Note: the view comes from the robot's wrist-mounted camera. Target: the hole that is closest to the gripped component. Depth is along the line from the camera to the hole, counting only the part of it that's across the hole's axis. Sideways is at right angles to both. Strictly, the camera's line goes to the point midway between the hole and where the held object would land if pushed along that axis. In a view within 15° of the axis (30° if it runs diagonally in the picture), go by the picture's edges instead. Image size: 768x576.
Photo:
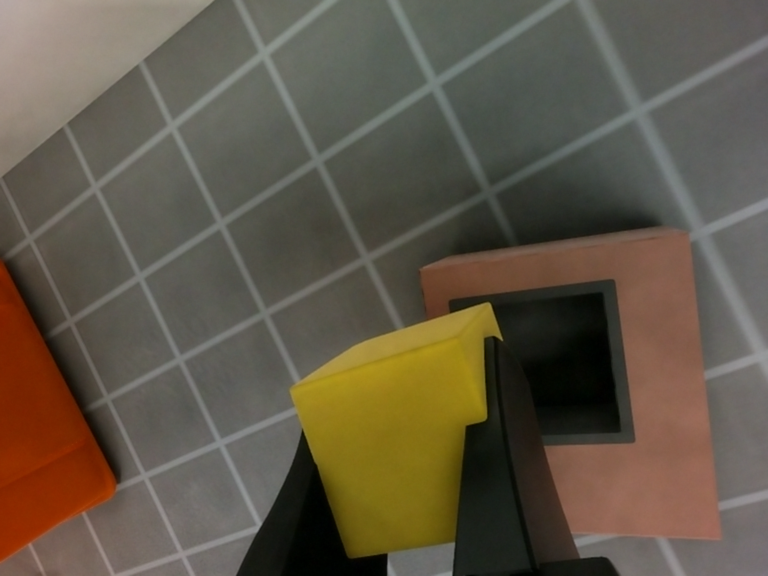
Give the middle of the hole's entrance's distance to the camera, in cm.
14.2 cm
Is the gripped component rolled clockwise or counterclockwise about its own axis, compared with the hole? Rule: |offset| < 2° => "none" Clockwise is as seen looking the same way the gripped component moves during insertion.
Counterclockwise
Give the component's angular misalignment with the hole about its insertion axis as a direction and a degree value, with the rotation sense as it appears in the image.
anticlockwise 10.7 deg
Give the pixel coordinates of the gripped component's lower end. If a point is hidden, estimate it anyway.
(444, 392)
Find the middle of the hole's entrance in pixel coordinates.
(537, 368)
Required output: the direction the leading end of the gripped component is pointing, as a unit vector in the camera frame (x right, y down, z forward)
[0.35, -0.15, 0.93]
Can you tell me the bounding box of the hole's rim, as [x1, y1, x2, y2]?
[459, 291, 622, 437]
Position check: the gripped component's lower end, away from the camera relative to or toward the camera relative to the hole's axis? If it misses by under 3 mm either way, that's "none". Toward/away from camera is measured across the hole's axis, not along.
Away
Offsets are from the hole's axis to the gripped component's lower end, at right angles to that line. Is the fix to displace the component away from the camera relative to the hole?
No
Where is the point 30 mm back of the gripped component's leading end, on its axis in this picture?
(404, 445)
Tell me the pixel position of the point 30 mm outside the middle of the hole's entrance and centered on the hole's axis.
(526, 412)
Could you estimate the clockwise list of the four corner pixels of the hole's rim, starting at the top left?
(459, 307), (604, 291), (622, 434), (478, 437)
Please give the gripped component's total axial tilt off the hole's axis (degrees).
0.6°
